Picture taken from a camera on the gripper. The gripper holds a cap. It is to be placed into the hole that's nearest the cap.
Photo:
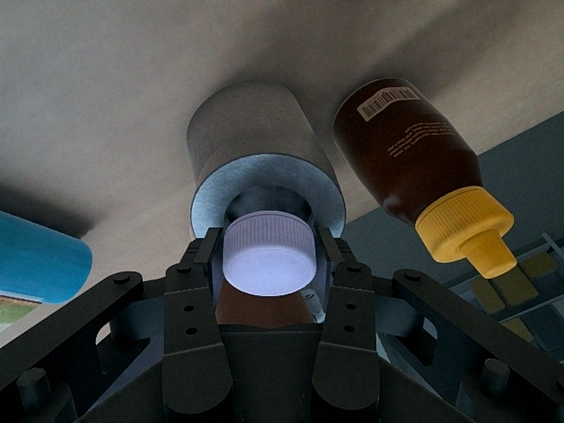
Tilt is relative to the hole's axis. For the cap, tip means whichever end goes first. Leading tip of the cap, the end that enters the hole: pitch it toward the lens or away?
Away
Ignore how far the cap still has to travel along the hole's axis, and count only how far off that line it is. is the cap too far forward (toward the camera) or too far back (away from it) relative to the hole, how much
too far back, 5 mm
